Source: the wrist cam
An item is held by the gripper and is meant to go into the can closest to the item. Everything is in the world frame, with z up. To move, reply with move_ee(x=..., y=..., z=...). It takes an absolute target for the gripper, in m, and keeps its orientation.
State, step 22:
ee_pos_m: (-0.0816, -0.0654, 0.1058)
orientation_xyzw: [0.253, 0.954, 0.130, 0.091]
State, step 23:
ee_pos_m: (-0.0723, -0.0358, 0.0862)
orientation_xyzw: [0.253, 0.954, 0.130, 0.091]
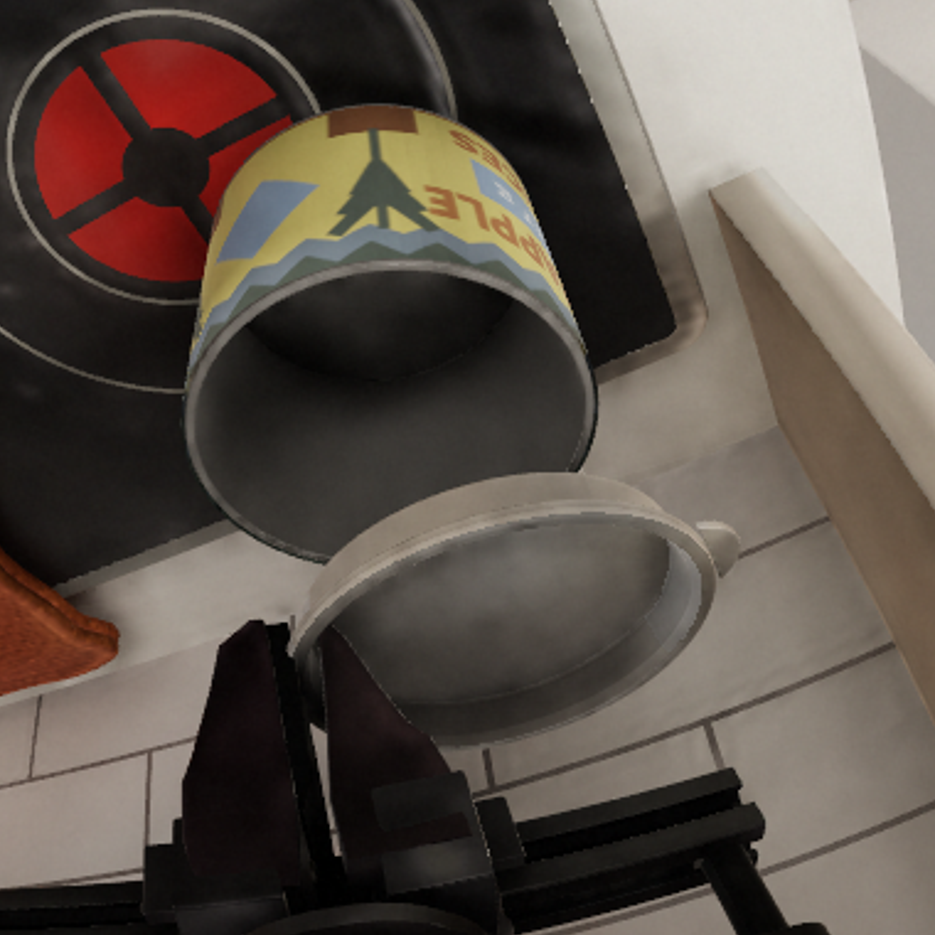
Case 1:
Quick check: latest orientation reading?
[0.253, 0.954, 0.130, 0.091]
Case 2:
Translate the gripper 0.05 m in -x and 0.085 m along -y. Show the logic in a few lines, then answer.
Now at (-0.0723, -0.0358, 0.0862)
Move by (-0.0500, -0.0850, 0.0000)
x: -0.0723 - 0.0500 = -0.1223
y: -0.0358 - 0.0850 = -0.1208
z: 0.0862 + 0.0000 = 0.0862
Answer: move_ee(x=-0.1223, y=-0.1208, z=0.0862)
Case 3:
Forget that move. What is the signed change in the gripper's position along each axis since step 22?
(0.0093, 0.0296, -0.0196)
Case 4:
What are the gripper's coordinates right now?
(-0.0723, -0.0358, 0.0862)
